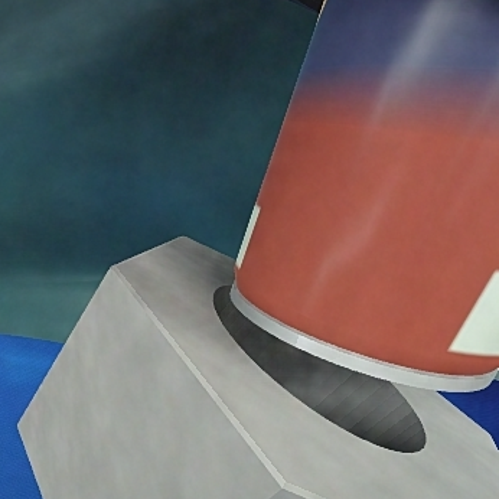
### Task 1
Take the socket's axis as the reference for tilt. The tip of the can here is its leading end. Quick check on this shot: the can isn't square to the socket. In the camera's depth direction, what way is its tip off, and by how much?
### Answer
Away from the camera, 4°

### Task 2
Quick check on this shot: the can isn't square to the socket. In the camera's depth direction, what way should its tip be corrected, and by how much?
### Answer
Toward the camera, 4°

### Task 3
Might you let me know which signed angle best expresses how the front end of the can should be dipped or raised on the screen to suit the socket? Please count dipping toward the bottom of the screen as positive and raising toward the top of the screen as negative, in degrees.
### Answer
-17°

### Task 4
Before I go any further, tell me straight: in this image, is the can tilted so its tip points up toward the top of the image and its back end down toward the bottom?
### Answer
No

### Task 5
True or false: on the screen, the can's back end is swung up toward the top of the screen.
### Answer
True
